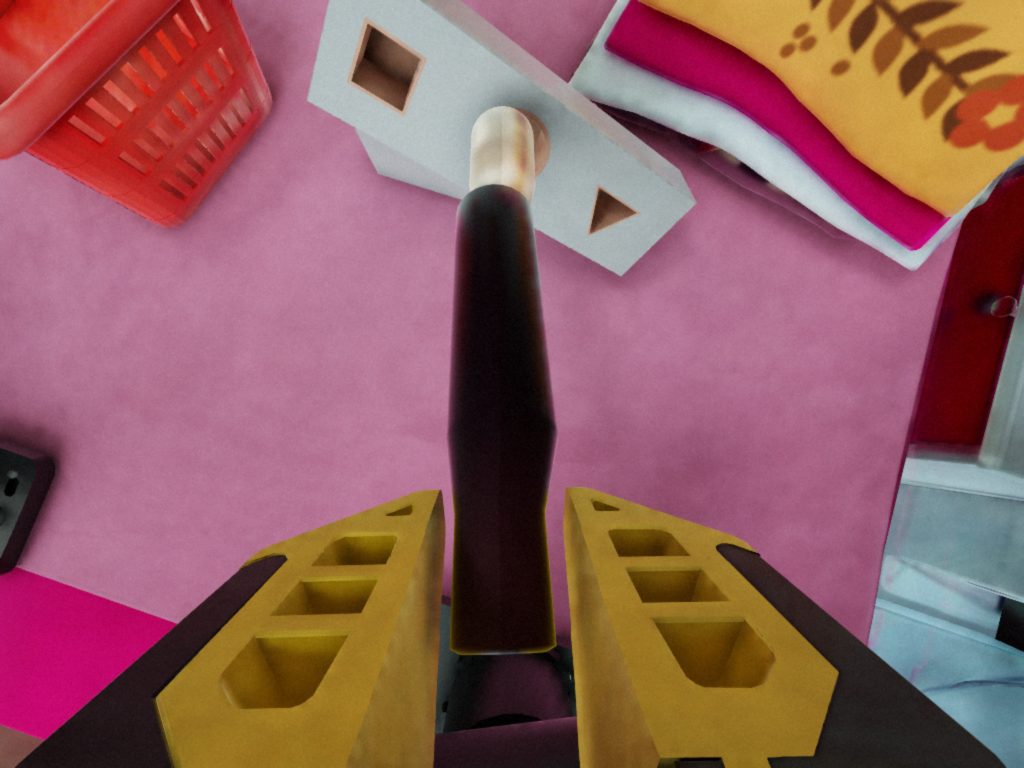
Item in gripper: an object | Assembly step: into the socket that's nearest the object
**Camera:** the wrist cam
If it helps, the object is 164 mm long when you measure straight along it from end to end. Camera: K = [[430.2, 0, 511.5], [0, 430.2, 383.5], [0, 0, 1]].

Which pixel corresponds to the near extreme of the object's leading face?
(500, 104)
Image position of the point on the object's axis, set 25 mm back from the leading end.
(504, 174)
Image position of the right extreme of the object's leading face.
(532, 136)
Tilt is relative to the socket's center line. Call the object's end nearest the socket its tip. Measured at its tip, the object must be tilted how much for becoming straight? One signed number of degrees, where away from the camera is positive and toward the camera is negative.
+2°
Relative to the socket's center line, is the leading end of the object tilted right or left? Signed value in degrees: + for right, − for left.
0
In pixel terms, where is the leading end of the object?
(502, 138)
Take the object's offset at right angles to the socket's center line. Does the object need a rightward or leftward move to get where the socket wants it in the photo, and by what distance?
Rightward, 4 mm
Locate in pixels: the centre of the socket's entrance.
(512, 150)
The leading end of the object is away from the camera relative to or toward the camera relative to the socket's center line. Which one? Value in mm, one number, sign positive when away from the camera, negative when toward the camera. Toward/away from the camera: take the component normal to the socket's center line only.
-12
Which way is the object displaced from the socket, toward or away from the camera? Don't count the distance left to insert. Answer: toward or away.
toward
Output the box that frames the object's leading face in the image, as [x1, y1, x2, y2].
[471, 104, 532, 168]
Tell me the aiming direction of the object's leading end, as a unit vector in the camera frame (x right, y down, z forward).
[-0.04, -0.82, 0.57]
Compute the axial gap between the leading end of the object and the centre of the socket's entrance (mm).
16 mm
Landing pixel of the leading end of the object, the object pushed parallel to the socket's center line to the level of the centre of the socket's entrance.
(501, 119)
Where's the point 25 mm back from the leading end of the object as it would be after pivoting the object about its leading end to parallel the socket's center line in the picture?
(503, 172)
